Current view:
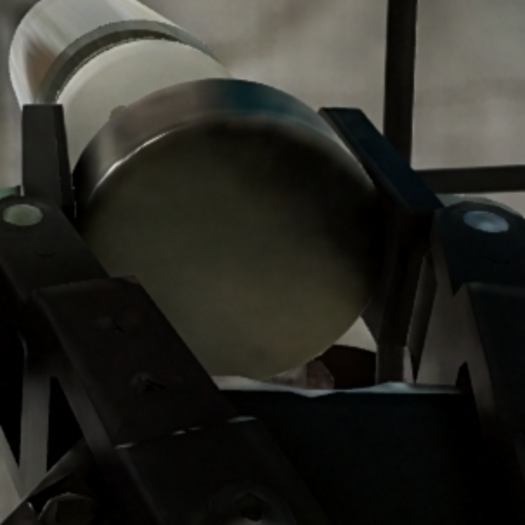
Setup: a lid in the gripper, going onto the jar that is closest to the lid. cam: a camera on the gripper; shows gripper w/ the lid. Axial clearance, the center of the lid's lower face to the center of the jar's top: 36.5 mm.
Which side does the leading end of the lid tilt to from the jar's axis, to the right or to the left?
right
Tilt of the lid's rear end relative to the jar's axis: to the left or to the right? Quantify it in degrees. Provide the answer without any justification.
2° left
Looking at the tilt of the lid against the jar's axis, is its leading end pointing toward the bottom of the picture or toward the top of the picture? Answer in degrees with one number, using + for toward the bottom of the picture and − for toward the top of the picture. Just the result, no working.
-10
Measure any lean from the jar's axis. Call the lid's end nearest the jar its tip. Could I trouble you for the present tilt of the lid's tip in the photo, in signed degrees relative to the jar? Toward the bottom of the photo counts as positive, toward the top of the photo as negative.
-10°
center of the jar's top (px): [155, 147]
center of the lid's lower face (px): [207, 210]
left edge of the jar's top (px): [50, 147]
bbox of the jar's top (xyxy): [51, 45, 257, 245]
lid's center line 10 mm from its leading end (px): [222, 244]
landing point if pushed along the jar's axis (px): [157, 146]
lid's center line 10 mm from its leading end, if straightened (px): [225, 233]
